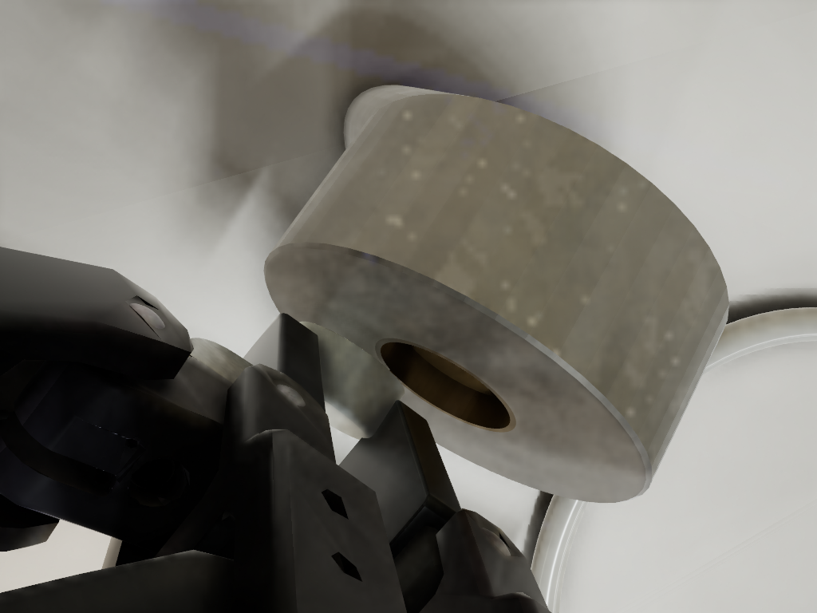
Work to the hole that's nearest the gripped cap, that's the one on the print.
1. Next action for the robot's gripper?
Swing the gripped cap's rear end 3.4 degrees closer to the camera, pivoting on its leading end. Shift the gripped cap 15.7 mm right and 5.5 mm closer to the camera. Then push it straight in.
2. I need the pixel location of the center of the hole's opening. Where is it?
(444, 386)
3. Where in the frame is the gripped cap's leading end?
(351, 359)
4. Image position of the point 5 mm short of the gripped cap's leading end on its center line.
(334, 383)
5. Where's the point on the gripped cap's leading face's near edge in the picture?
(356, 344)
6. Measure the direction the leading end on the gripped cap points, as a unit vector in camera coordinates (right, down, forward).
[0.53, -0.80, 0.30]
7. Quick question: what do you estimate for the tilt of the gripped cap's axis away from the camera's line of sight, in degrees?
77.4
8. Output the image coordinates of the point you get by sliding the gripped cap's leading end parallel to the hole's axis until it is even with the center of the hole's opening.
(360, 345)
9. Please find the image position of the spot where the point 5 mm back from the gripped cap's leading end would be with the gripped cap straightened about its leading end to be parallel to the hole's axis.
(335, 382)
